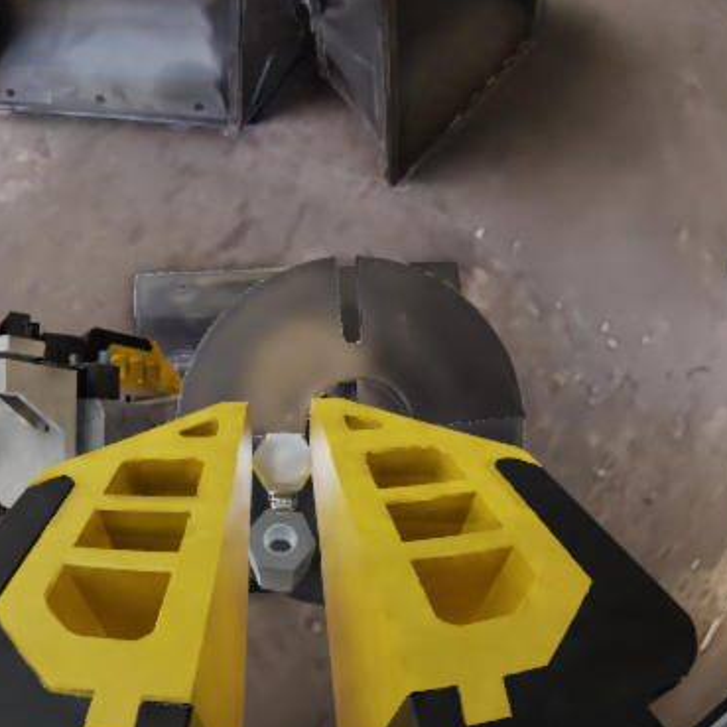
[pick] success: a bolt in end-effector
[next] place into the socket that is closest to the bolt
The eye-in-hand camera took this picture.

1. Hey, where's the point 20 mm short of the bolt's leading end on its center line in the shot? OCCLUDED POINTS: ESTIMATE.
(283, 466)
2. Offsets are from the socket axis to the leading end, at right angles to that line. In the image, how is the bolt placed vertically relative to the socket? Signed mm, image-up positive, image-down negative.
+4.1 mm
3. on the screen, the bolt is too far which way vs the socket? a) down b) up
b
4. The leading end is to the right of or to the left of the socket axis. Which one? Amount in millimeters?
Right, 0.6 mm
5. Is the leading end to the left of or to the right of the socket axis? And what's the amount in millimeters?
Right, 0.6 mm
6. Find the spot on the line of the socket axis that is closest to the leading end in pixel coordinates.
(280, 521)
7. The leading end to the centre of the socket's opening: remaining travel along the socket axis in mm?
Hard to tell from nearly end-on: about 5 to 20 mm. A side view would help.
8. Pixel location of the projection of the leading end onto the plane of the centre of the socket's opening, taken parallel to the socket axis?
(282, 522)
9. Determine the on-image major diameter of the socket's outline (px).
29 px
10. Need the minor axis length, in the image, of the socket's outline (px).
27 px
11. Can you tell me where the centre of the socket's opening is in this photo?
(280, 539)
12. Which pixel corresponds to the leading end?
(283, 502)
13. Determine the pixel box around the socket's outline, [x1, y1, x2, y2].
[265, 525, 294, 552]
